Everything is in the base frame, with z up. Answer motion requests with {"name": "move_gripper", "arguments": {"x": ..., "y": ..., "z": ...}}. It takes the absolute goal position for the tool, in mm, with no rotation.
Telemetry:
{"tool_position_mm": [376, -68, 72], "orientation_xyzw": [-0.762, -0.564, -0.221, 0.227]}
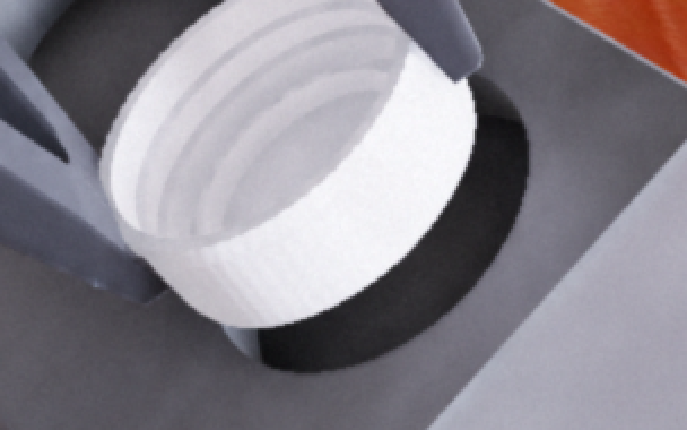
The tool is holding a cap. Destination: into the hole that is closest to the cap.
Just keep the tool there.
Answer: {"name": "move_gripper", "arguments": {"x": 376, "y": -68, "z": 72}}
